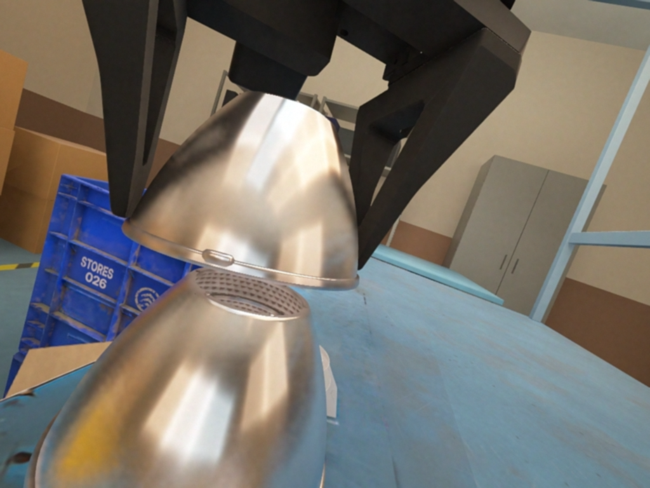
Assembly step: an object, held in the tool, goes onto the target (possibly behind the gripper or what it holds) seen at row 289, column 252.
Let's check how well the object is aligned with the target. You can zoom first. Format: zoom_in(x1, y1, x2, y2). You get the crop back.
zoom_in(0, 0, 400, 400)
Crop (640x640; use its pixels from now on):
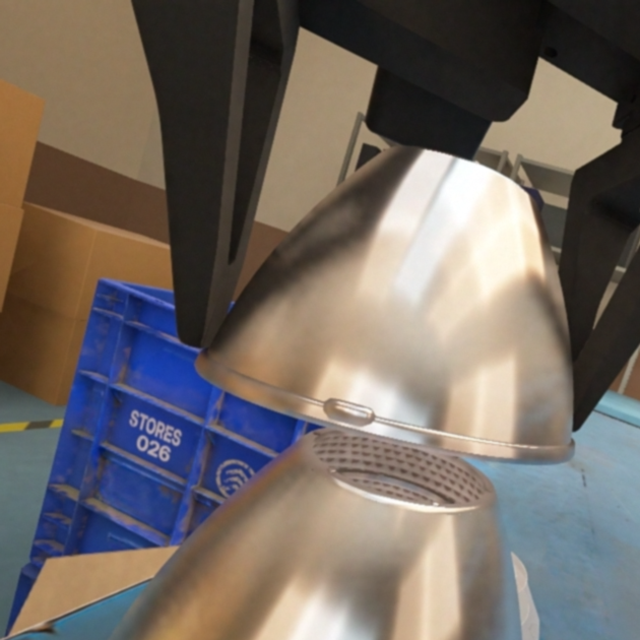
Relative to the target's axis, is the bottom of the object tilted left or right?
right
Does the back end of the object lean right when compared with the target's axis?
no
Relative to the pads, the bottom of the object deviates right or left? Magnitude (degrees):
0°
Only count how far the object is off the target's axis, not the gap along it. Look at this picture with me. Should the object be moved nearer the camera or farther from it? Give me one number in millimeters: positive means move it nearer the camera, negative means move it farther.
+19.9 mm
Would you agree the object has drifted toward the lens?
No
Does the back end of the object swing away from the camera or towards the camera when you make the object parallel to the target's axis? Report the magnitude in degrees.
towards, 4°
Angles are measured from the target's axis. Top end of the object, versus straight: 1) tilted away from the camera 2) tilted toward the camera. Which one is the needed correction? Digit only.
2
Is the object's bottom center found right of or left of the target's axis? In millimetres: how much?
left, 3.2 mm
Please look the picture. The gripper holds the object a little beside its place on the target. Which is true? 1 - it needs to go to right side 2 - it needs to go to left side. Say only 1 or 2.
1
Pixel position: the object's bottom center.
[403, 406]
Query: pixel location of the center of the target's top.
[403, 462]
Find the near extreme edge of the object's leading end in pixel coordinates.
[385, 442]
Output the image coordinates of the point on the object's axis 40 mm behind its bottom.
[454, 212]
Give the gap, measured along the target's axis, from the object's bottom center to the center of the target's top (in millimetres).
4.6 mm
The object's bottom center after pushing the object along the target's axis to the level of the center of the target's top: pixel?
[396, 427]
